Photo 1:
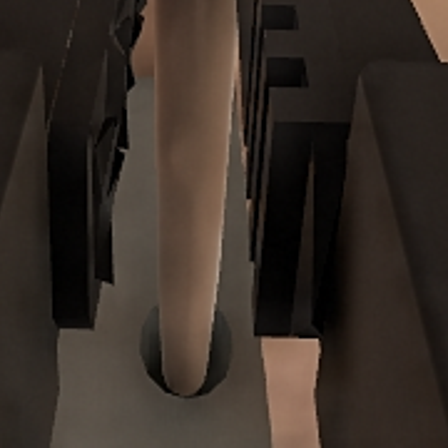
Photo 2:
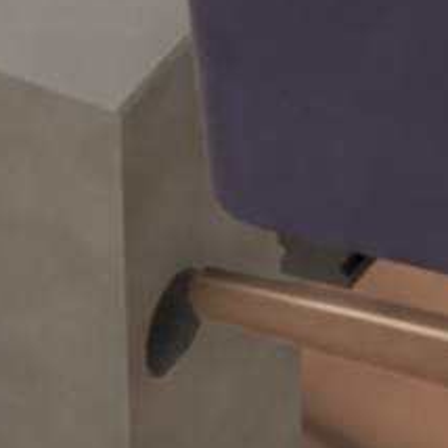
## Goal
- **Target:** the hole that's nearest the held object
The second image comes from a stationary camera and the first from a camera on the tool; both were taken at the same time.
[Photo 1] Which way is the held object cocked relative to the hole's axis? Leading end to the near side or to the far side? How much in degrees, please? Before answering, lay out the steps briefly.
Leading end at (184, 374)
50 mm back along its center line: (193, 75)
If it were straight, that would be at (202, 35)
The difference has a component of 37.1 px to the near side
At about 6.14 px/mm, that's 37.1 / 6.14 = 6.0 mm
Its back end leans asin(6.0 / 50) = 7° that way, so its leading end points to the far side
So: 7° to the far side

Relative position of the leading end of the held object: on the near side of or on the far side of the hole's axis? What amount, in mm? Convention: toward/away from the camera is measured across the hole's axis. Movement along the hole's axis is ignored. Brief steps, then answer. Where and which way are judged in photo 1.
Photo 1: leading end at (184, 374), hole at (185, 343)
Photo 2: leading end at (193, 289), hole at (176, 321)
Let g be the gap along the axis, d the offset away from photo 1's camera, and s the offset to the right in photo 1
s ≈ 0.1 mm
In photo 1 it looks -3.1 mm out along the axis: 0.59 g + 0.81 d = -3.1
In photo 2 it looks 0.6 mm out along the axis: 0.92 g + 0.26 d - 0.29 s = 0.6
Solving: g = 2.2 mm, d = -5.4 mm
So: 5.4 mm to the near side

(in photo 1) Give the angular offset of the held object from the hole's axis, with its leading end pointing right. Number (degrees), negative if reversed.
1
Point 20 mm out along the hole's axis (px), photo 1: (192, 224)
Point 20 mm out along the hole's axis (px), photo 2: (334, 380)
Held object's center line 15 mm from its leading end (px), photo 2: (313, 318)
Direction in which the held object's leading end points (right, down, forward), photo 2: [-0.86, -0.21, 0.47]
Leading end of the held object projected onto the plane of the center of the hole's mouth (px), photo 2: (176, 282)
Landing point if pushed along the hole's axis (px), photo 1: (183, 387)
